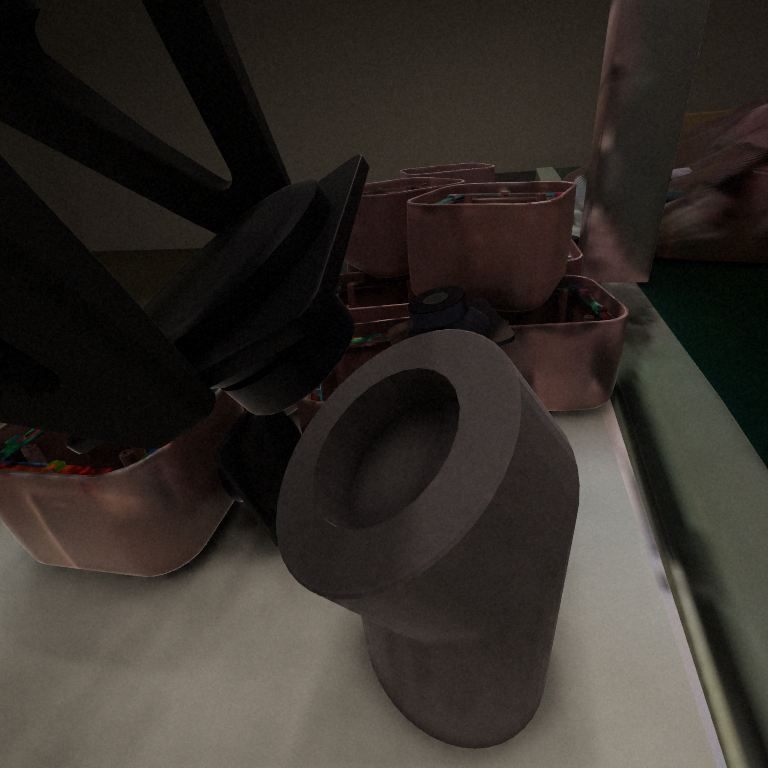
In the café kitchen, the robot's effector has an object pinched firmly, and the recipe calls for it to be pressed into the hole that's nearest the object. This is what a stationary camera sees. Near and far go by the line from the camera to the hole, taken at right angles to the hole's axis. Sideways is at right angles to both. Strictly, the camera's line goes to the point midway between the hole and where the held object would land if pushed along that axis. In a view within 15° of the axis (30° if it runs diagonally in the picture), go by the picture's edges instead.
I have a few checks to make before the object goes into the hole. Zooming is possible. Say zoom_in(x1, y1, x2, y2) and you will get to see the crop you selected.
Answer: zoom_in(170, 150, 590, 570)
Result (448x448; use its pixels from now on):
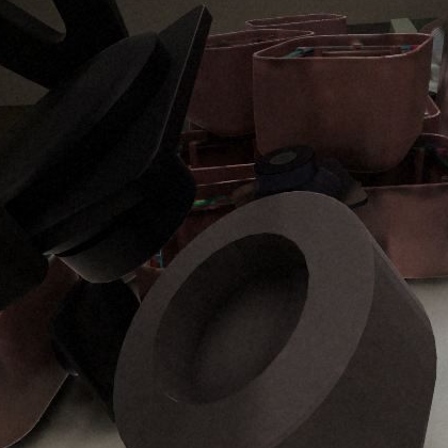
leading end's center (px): (139,224)
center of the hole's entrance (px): (223,310)
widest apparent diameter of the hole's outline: 200 px
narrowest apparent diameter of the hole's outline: 120 px
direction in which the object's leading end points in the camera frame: [0.55, 0.62, 0.56]
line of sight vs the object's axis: 66 degrees
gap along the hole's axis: 29.3 mm
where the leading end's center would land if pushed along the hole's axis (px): (233,306)
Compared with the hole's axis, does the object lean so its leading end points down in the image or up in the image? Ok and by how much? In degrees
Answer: 3 degrees down
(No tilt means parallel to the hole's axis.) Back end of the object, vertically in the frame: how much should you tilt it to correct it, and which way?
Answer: 3°, down
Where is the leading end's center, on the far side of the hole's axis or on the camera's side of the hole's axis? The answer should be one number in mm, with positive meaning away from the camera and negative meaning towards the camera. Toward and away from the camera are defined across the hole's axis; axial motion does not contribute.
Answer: -1.9
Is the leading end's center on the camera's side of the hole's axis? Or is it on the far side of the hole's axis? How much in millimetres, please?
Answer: 1.9 mm to the camera's side
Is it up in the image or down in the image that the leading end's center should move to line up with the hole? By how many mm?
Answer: 2.1 mm down
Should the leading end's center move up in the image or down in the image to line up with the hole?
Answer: down
